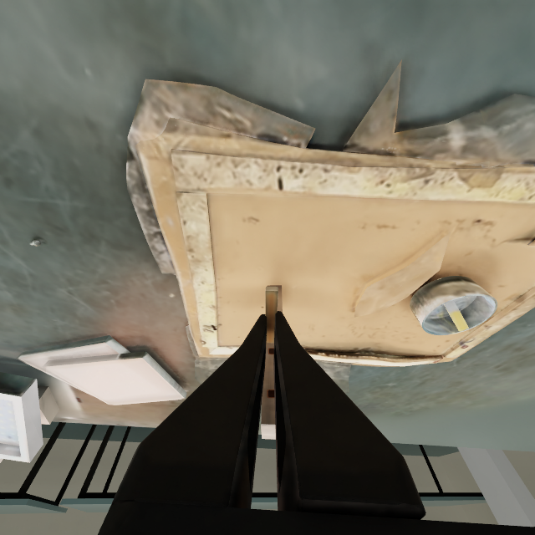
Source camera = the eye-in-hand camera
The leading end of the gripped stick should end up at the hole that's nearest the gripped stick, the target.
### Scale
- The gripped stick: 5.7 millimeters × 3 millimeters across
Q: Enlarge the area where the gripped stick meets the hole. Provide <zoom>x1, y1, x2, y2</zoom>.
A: <zoom>230, 290, 330, 390</zoom>
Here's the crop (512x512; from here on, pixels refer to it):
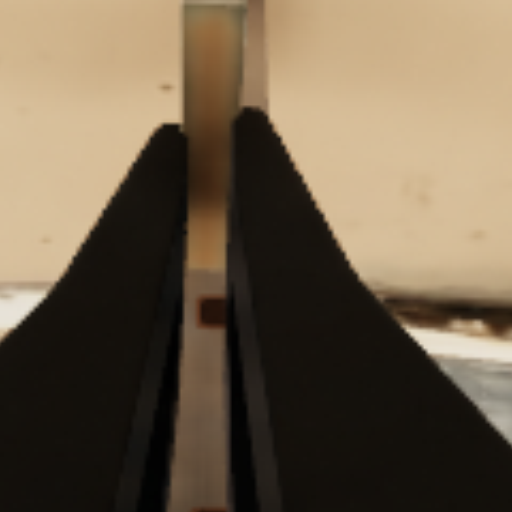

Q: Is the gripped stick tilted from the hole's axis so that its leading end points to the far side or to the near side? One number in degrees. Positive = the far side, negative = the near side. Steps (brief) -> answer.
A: If it were straight, the gripped stick would be seen about 31° from end-on
It's seen about 30° from end-on
Its back end leans 31 - 30 = 1° to the near side, so its leading end points to the far side
Answer: 1

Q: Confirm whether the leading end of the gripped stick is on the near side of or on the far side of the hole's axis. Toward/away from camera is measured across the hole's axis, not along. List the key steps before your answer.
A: Leading end at (206, 260), hole at (225, 312)
Gap along the axis ≈ 19.6 mm
Pushed straight in, it lands at (205, 347)
Its miss has a component of 35.4 px to the near side
Scale that way ≈ 7.6 px/mm
Offset = 35.4 / 7.6 = 4.7 mm
Answer: near side

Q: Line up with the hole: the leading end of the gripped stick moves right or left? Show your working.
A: Leading end at (206, 260), hole at (225, 312)
Gap along the axis ≈ 19.6 mm
Pushed straight in, it lands at (205, 347)
Its miss has a component of 19.9 px left
Scale that way ≈ 8.01 px/mm
Offset = 19.9 / 8.01 = 2.5 mm
Answer: right
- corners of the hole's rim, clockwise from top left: (201, 298), (250, 299), (251, 326), (200, 325)
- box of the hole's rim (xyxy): [200, 298, 251, 326]
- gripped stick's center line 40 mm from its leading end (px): (213, 21)
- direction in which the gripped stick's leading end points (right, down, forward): [-0.01, 0.75, 0.66]
